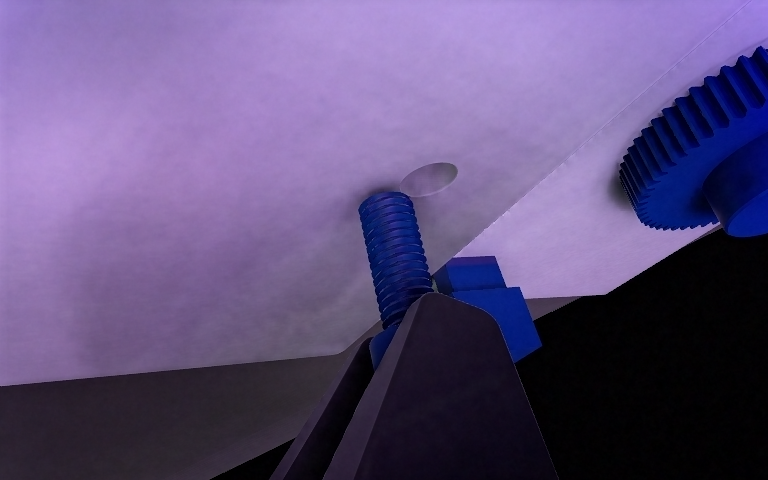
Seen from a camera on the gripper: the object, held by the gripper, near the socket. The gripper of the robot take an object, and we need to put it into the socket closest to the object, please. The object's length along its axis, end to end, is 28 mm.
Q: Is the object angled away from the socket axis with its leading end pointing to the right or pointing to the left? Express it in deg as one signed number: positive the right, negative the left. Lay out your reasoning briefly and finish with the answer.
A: Leading end at (385, 205)
10 mm back along its center line: (400, 265)
If it were straight, that would be at (404, 264)
The difference has a component of 4.1 px to the left
At about 7.05 px/mm, that's 4.1 / 7.05 = 0.6 mm
Its back end leans asin(0.6 / 10) = 3° that way, so its leading end points to the right
So: +3
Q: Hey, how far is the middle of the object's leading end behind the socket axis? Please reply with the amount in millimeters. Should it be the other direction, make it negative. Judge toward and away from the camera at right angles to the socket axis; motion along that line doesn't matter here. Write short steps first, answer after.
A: Leading end at (385, 205), socket at (429, 180)
Gap along the axis ≈ 2.6 mm
Pushed straight in, it lands at (380, 190)
Its miss has a component of 6.6 px toward the viewer
Scale that way ≈ 3.18 px/mm
Offset = 6.6 / 3.18 = 2.1 mm
So: -2.1
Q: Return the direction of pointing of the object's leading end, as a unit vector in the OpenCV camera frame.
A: [-0.21, -0.88, 0.43]
